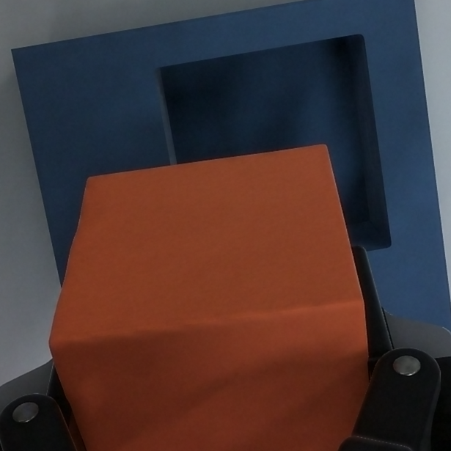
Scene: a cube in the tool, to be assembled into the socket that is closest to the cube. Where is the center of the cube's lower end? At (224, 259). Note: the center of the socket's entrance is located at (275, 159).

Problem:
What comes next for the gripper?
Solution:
Swing the cube's back end 21 deg up in the image, pivoting on its leading end. Move the cube 15.5 mm right and 22.1 mm up in the image. Then slide it straight in.

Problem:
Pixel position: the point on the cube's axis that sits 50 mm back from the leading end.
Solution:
(229, 399)

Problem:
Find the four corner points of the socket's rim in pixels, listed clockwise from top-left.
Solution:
(153, 68), (363, 32), (392, 247), (191, 281)

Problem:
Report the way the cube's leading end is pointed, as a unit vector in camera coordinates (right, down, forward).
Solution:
[-0.03, -0.53, 0.85]

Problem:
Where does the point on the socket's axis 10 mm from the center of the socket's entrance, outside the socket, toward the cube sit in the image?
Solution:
(278, 165)

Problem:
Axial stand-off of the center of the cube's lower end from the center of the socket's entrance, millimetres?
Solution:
Hard to tell when looking along the axis: probably 8 to 35 mm. A look from the side would settle it.

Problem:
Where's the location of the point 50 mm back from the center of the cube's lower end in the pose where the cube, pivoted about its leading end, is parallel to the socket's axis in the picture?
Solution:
(231, 325)

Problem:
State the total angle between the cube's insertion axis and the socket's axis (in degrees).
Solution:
21 deg
